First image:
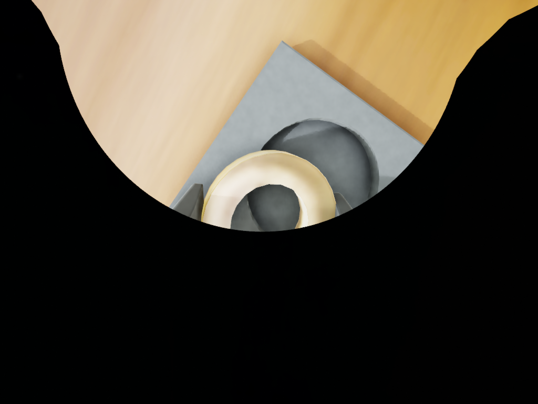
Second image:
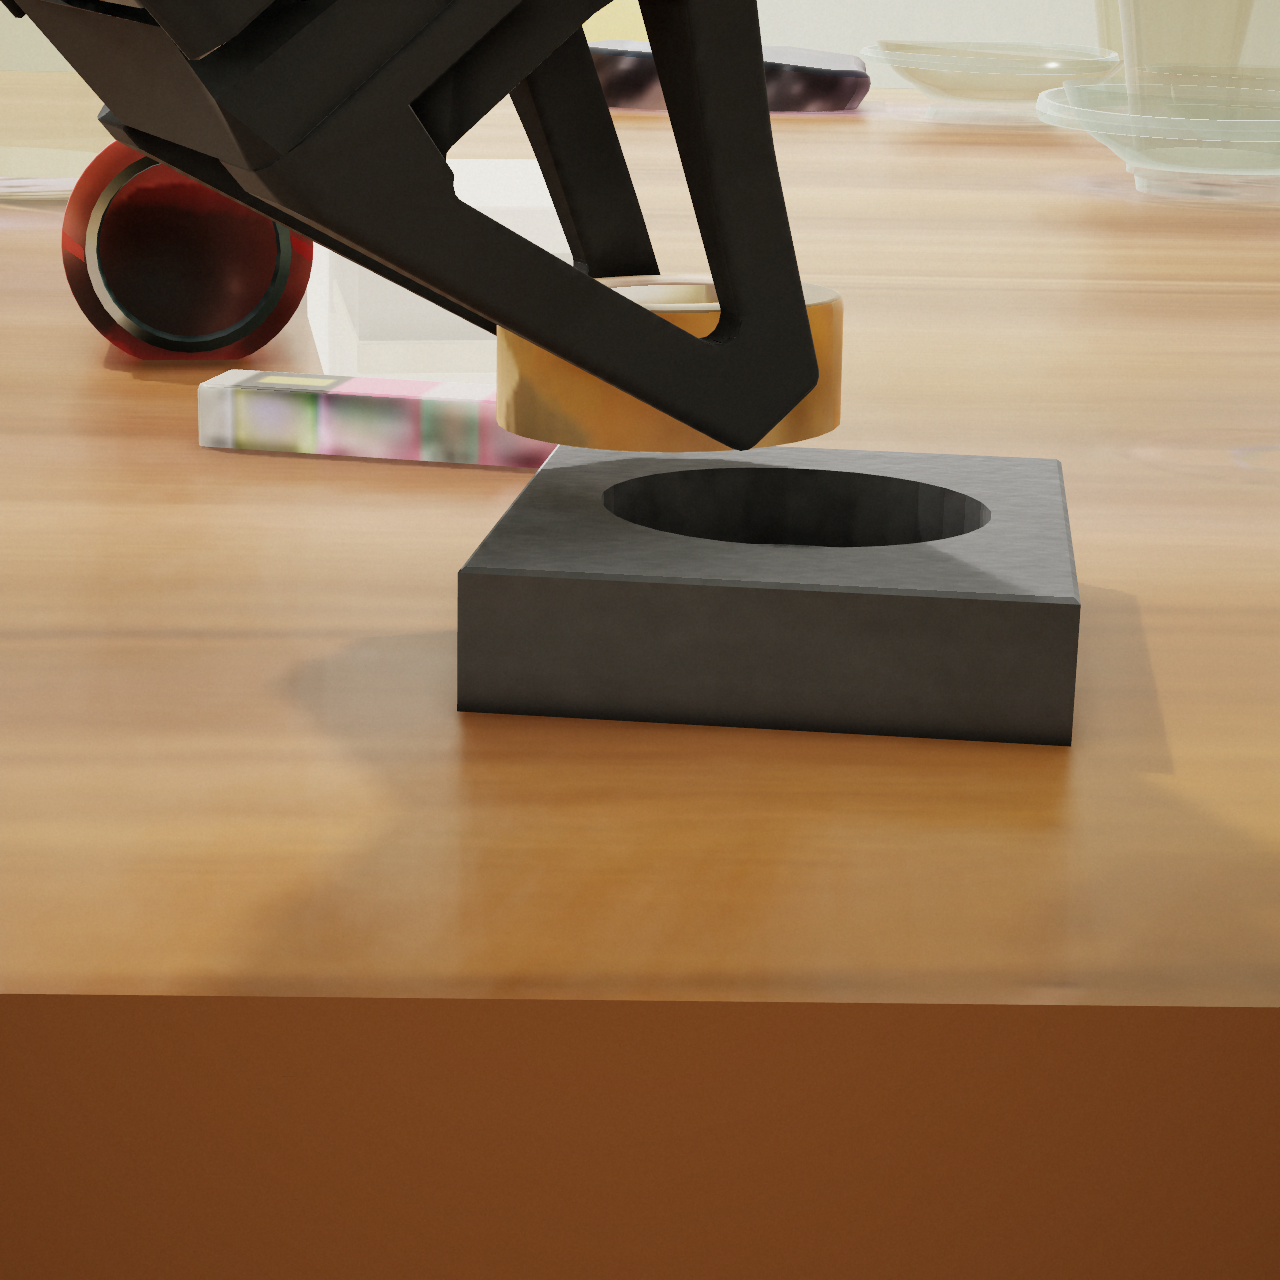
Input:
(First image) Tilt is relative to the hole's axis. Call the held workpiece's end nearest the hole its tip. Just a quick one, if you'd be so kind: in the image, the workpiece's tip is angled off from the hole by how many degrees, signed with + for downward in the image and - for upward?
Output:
-2°

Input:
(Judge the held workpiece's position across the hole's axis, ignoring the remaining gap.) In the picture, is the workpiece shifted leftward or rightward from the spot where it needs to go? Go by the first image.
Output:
It's shifted leftward.

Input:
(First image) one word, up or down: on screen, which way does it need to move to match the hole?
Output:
up

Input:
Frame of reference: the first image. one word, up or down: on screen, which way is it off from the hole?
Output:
down

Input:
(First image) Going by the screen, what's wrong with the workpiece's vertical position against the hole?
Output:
It's low
